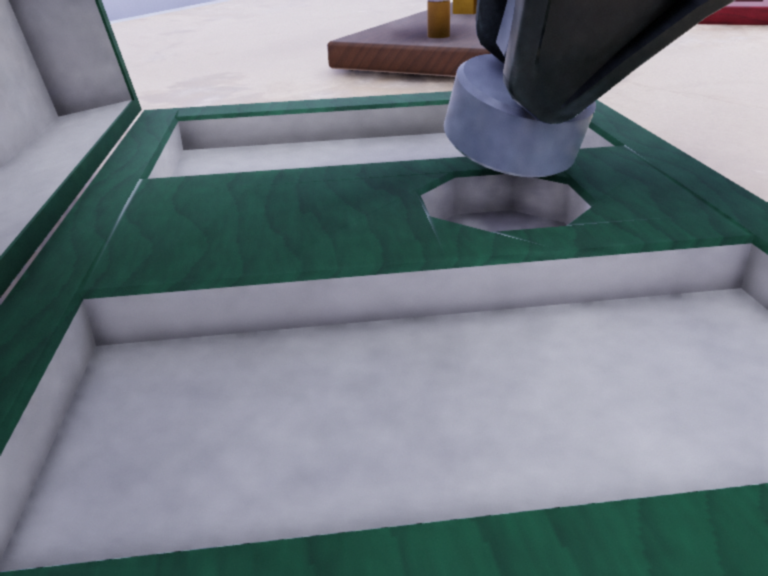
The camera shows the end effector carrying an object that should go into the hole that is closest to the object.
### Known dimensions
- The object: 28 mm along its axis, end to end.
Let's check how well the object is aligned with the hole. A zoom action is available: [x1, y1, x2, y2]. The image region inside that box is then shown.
[350, 0, 680, 330]
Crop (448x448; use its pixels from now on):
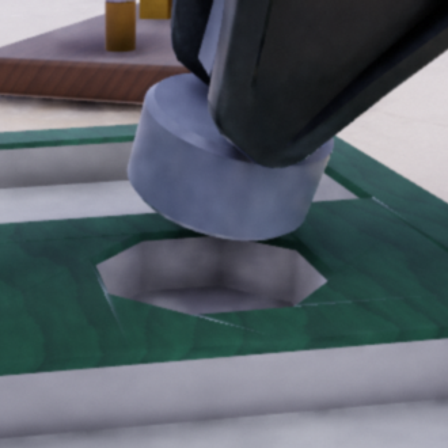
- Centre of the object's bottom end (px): (214, 194)
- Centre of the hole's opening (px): (208, 266)
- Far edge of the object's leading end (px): (220, 155)
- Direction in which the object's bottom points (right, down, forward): [-0.17, 0.75, 0.64]
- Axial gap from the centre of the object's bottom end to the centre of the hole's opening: 6.7 mm
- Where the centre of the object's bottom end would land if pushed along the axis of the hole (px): (212, 239)
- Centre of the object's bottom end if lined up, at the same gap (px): (211, 218)
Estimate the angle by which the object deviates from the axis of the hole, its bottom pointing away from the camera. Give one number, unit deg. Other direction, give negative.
10
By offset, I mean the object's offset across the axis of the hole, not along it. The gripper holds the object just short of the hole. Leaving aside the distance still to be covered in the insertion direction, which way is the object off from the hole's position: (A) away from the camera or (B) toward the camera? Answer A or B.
A
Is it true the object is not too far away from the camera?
No
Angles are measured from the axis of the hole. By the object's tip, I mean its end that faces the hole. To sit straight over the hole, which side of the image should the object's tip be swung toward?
Right
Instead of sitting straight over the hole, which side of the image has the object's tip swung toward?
Left
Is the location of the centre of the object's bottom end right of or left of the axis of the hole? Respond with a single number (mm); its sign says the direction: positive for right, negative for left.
0.4
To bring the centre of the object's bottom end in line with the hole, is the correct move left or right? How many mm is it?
Left, 0.4 mm
